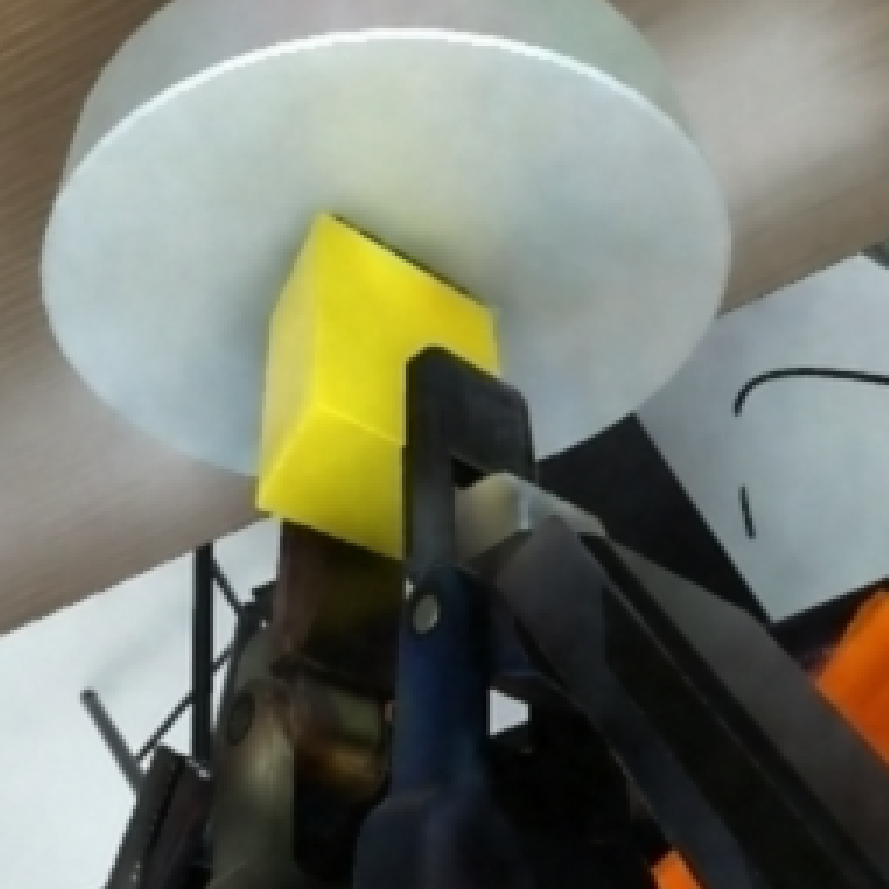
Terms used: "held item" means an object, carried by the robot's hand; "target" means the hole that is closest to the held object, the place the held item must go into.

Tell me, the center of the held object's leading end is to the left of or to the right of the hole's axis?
Left
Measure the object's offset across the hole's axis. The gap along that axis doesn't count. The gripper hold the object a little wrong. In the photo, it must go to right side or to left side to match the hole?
Right side
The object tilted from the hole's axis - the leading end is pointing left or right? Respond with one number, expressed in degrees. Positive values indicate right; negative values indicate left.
1
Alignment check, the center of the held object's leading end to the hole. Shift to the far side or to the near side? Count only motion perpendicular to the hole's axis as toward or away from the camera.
Far side
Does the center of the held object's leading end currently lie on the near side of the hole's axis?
Yes
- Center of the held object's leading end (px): (380, 313)
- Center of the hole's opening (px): (389, 317)
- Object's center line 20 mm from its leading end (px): (383, 405)
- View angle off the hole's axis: 50°
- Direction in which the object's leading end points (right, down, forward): [-0.02, -0.68, 0.73]
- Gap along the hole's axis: 0.0022 m
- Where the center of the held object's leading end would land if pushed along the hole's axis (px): (380, 304)
